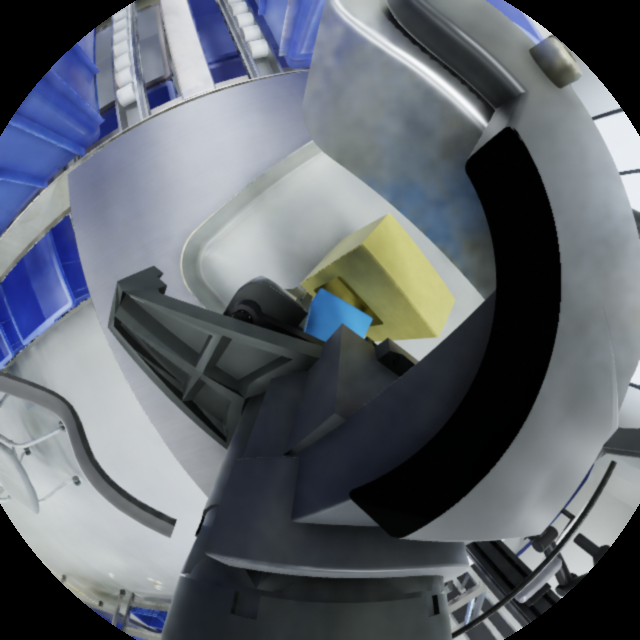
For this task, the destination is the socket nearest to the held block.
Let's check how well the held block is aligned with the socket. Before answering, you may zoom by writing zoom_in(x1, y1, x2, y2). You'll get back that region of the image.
zoom_in(290, 240, 410, 360)
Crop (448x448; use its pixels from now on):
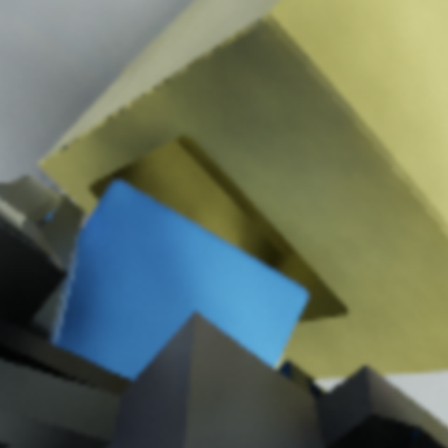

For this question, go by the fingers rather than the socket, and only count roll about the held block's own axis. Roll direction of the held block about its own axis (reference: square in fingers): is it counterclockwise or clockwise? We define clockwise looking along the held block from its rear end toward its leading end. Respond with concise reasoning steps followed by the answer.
Across its leading end, its midline runs from [97, 218] to [276, 323]
Square in the fingers, that would run from [103, 210] to [266, 329]
So it's rolled about 13° counterclockwise
=> Counterclockwise

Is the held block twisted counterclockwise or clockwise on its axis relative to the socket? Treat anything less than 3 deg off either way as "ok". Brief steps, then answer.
Across its leading end, its midline runs from [97, 218] to [276, 323]
Matched to the socket, that would run from [108, 207] to [260, 331]
So it's rolled about 19° counterclockwise
=> Counterclockwise

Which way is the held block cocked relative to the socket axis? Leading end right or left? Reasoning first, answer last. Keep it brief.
Leading end at [187, 271]
20 mm back along its center line: [136, 363]
If it were straight, that would be at [121, 354]
The difference has a component of 16.7 px right
At about 5.87 px/mm, that's 16.7 / 5.87 = 2.8 mm
Its rear end leans asin(2.8 / 20) = 8° that way, so its leading end points left
=> Left
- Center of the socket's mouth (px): [210, 245]
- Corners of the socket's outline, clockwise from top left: [85, 187], [187, 132], [353, 314], [228, 332]
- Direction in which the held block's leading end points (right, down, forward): [0.47, -0.79, 0.39]
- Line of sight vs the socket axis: 63 deg
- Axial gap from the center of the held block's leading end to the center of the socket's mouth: 6.8 mm
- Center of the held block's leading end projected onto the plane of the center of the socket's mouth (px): [208, 244]
